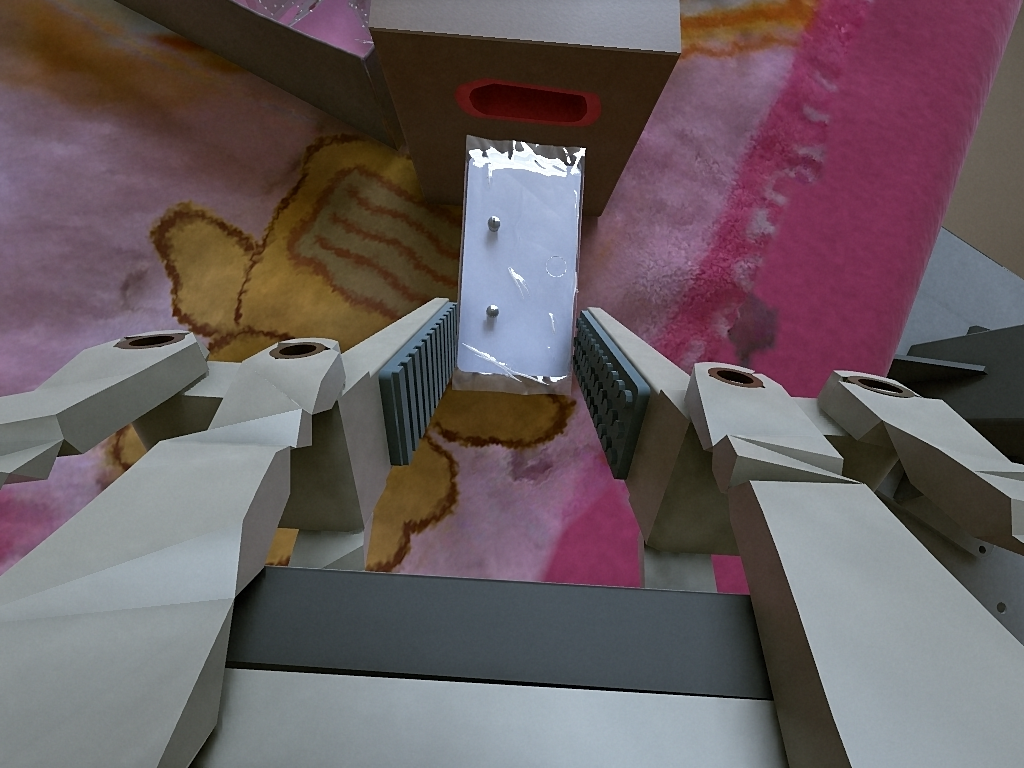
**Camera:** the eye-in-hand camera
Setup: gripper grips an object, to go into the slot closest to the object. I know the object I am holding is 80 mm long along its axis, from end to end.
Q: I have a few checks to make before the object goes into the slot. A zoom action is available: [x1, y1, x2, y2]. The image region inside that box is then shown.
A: [230, 0, 730, 500]
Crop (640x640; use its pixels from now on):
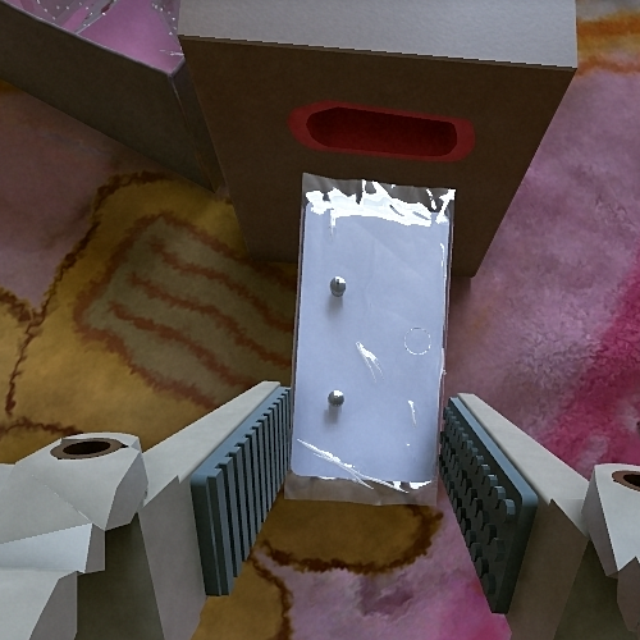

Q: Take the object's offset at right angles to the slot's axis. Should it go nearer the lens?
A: No

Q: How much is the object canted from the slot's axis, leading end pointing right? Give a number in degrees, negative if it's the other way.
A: 2

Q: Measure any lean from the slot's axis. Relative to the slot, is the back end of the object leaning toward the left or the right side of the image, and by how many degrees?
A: Toward the left side, 2 degrees

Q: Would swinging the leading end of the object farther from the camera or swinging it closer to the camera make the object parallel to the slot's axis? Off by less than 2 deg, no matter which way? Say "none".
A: farther

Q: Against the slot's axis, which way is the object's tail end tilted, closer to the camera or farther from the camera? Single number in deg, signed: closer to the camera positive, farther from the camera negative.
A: -7
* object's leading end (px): (379, 181)
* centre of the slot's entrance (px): (382, 132)
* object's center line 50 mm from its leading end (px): (367, 381)
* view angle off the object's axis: 52 deg
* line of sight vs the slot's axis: 41 deg
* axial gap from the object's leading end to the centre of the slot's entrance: 21.8 mm
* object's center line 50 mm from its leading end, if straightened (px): (373, 373)
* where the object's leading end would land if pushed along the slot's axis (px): (382, 104)
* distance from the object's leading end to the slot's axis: 7.2 mm
